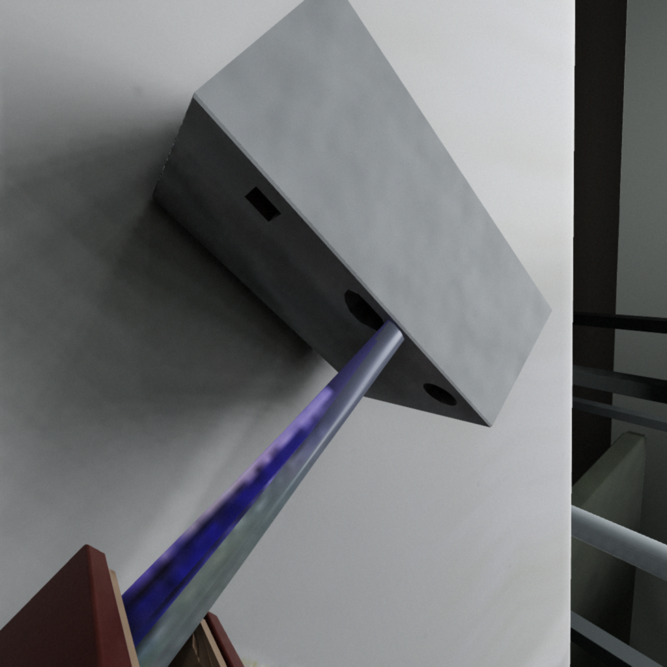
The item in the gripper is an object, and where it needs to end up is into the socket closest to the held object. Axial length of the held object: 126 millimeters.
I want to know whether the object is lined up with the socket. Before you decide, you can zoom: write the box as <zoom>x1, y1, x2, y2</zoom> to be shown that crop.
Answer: <zoom>310, 230, 550, 470</zoom>
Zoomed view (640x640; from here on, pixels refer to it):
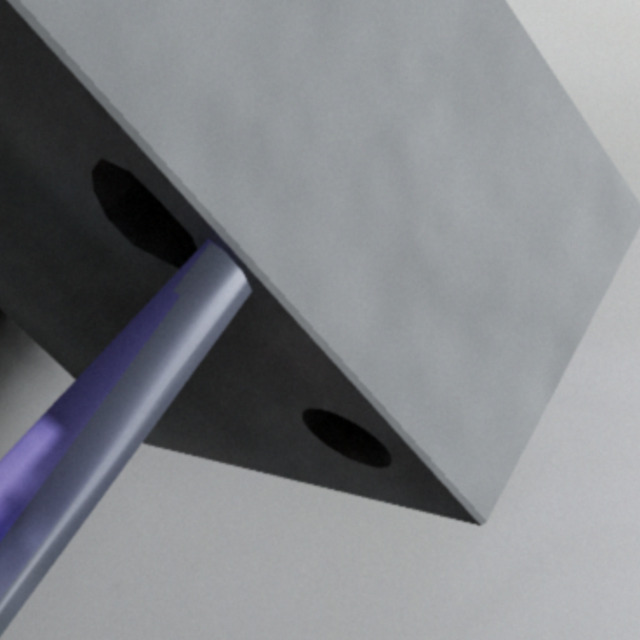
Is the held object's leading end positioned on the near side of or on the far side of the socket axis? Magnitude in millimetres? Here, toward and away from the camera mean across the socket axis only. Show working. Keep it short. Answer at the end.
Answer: Leading end at (228, 268), socket at (141, 219)
Gap along the axis ≈ 1.2 mm
Pushed straight in, it lands at (237, 255)
Its miss has a component of 24.9 px to the near side
Scale that way ≈ 5.54 px/mm
Offset = 24.9 / 5.54 = 4.5 mm
So: near side, 4.5 mm
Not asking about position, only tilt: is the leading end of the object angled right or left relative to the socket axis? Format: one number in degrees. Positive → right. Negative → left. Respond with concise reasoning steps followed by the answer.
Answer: Leading end at (228, 268)
20 mm back along its center line: (50, 475)
If it were straight, that would be at (75, 494)
The difference has a component of 31.2 px left
At about 15.02 px/mm, that's 31.2 / 15.02 = 2.1 mm
Its rear end leans asin(2.1 / 20) = 6° that way, so its leading end points right
So: 6
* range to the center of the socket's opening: 8.4 cm
